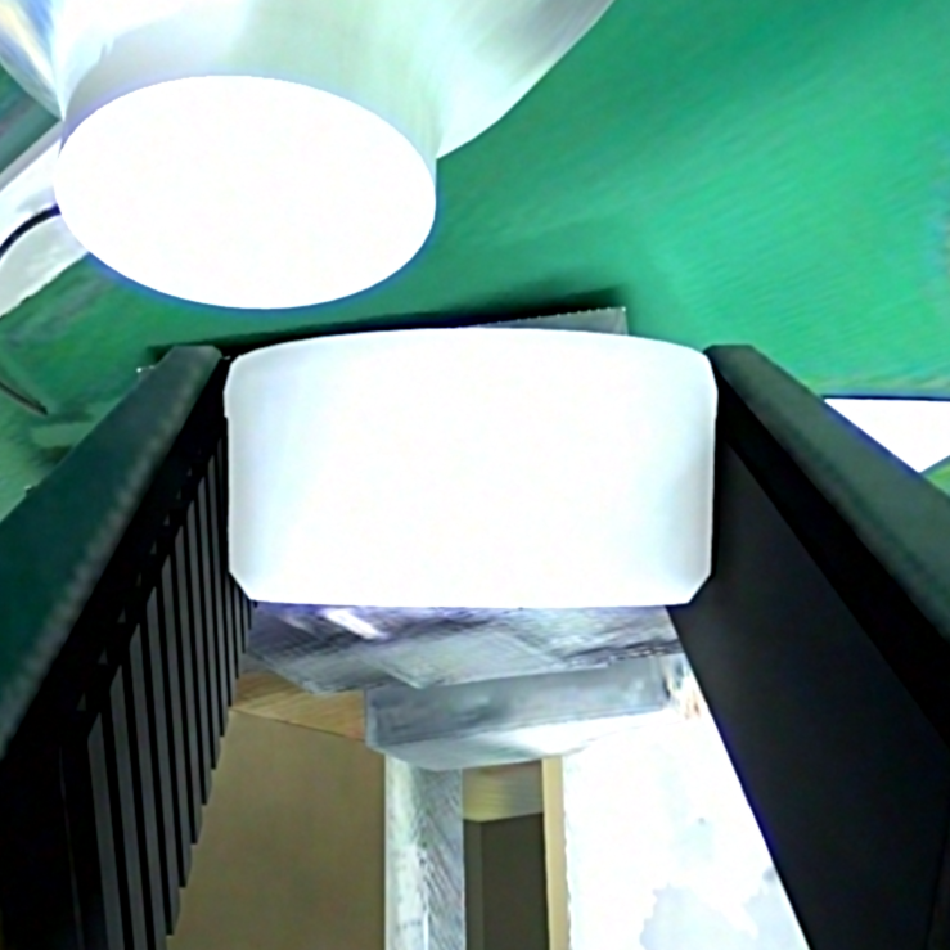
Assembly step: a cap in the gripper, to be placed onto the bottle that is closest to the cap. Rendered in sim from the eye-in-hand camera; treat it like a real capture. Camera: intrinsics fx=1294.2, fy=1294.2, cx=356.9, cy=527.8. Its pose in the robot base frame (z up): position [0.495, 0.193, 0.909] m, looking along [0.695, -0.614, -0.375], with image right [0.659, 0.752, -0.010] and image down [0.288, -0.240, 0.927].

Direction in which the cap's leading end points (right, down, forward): [0.01, -1.00, 0.03]

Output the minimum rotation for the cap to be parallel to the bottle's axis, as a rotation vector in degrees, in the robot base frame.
[-13, -16, 0]
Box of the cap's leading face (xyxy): [226, 327, 712, 400]

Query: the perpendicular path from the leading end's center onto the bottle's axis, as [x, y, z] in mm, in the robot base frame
[-10.4, -13.7, 0.0]

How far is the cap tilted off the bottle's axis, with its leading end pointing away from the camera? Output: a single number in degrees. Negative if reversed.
-21
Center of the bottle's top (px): (246, 207)

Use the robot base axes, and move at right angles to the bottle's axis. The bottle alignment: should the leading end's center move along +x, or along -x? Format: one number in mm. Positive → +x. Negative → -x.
-10.4

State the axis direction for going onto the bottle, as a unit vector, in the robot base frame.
[0.00, 0.00, -1.00]

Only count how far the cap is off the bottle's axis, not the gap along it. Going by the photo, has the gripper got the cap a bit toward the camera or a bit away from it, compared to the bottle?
A bit toward the camera, 1.4 mm.

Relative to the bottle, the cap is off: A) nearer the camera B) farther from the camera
A
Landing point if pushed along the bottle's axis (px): (462, 199)
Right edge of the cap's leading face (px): (705, 372)
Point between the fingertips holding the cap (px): (458, 469)
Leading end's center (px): (466, 370)
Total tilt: 21°
